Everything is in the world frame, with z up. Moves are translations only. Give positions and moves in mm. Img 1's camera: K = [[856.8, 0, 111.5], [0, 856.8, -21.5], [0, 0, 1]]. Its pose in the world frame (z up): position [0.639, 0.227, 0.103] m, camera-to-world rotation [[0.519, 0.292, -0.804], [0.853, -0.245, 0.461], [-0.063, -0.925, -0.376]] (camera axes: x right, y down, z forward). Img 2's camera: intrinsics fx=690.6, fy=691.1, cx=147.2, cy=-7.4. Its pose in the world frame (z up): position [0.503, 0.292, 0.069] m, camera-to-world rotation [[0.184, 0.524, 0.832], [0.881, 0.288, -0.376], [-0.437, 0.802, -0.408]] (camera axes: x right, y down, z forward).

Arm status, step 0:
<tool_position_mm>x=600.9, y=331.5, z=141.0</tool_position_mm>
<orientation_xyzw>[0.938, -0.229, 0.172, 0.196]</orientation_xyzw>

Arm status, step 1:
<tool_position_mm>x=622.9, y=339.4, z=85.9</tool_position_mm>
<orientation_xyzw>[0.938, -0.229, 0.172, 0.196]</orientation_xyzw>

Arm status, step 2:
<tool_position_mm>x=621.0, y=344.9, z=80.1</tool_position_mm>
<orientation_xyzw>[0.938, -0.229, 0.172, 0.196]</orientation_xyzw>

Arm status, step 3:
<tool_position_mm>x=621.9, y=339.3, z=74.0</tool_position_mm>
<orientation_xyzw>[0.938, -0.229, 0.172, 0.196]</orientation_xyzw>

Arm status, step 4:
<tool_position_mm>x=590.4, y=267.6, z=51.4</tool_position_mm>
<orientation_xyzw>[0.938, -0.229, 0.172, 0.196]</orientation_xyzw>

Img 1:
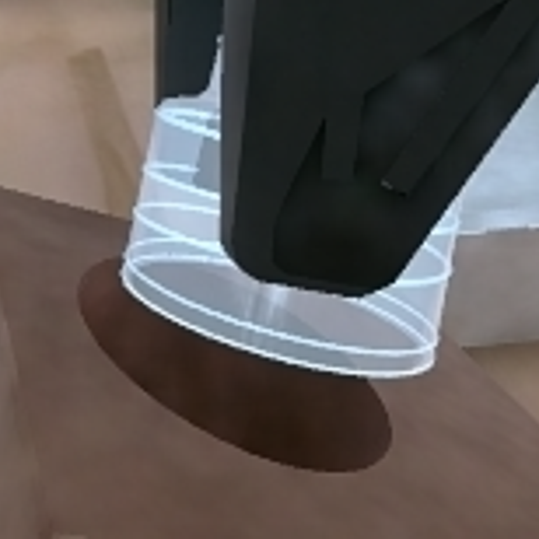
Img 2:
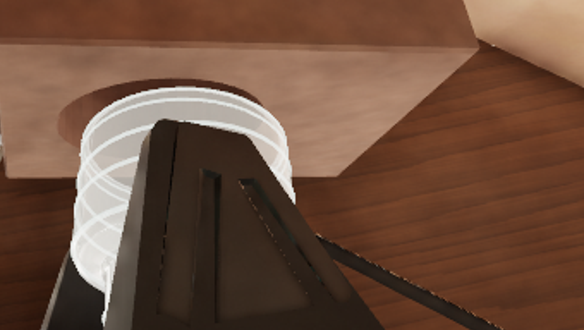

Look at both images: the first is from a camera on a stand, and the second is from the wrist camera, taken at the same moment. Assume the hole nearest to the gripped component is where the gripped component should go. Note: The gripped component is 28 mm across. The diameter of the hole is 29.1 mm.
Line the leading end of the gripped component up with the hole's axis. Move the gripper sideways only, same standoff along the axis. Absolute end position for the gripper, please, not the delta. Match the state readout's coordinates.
x=590.3, y=265.0, z=52.8
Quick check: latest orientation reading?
[0.938, -0.229, 0.172, 0.196]
